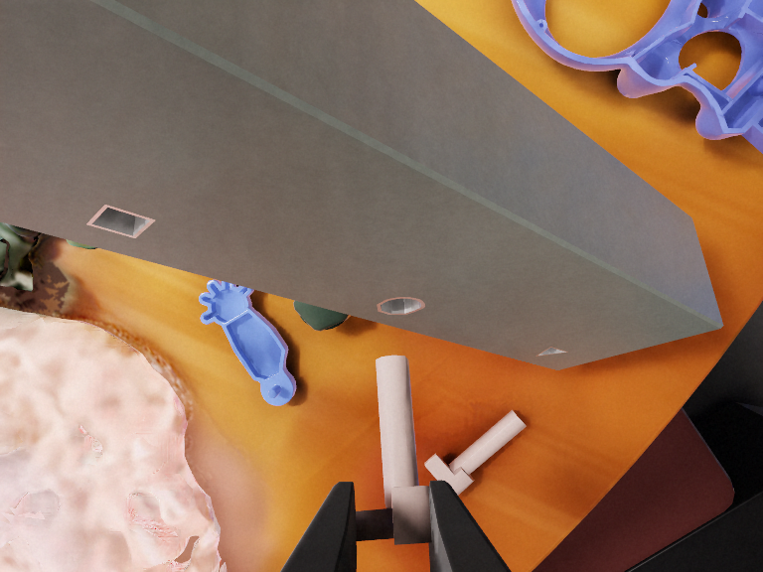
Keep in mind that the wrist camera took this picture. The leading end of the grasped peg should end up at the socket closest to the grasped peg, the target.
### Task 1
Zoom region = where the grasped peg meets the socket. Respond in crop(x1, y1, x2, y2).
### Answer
crop(240, 230, 570, 560)
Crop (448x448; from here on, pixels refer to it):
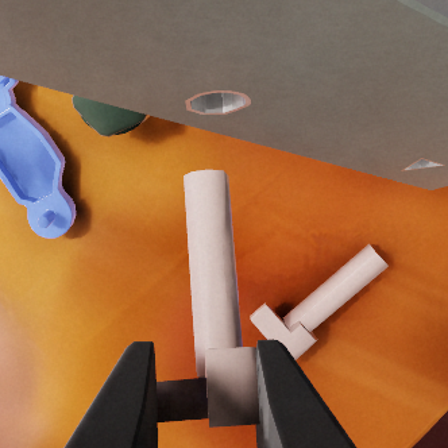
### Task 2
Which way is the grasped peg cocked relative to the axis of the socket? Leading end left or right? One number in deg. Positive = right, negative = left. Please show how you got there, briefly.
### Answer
Leading end at [205, 175]
30 mm back along its center line: [221, 404]
If it were straight, that would be at [219, 404]
The difference has a component of 2.4 px right
At about 7.88 px/mm, that's 2.4 / 7.88 = 0.3 mm
Its tail end leans asin(0.3 / 30) = 1° that way, so its leading end points left
Final answer: -1
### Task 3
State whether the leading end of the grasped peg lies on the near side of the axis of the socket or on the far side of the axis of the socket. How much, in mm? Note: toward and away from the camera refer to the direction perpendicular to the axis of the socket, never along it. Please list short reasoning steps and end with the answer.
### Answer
Leading end at [205, 175], socket at [217, 103]
Gap along the axis ≈ 9.5 mm
Pushed straight in, it lands at [201, 112]
Its miss has a component of 8.6 px to the far side
Scale that way ≈ 2.46 px/mm
Offset = 8.6 / 2.46 = 3.5 mm
Final answer: far side, 3.5 mm
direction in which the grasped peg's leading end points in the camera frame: [-0.06, -0.92, 0.39]
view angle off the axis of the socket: 69°
